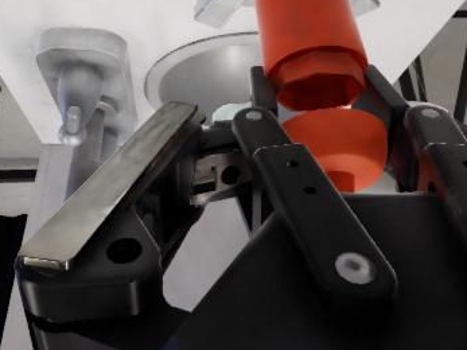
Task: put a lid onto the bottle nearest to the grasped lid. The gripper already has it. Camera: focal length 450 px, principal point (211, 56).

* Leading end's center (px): (326, 138)
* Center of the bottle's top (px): (319, 94)
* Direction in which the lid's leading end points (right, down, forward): [0.02, -0.77, 0.64]
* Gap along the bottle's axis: 15.6 mm
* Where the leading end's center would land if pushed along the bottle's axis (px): (319, 94)
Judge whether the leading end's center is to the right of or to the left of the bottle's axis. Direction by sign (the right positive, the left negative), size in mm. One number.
0.0
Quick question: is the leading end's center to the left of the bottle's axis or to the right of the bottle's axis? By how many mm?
0.0 mm
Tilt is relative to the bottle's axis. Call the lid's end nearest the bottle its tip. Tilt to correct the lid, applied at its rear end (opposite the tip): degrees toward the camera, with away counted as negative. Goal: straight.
-7.5°
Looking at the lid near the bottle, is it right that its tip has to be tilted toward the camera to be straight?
Yes
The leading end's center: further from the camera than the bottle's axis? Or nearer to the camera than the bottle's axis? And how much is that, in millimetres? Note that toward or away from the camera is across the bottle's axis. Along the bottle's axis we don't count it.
0.3 mm nearer
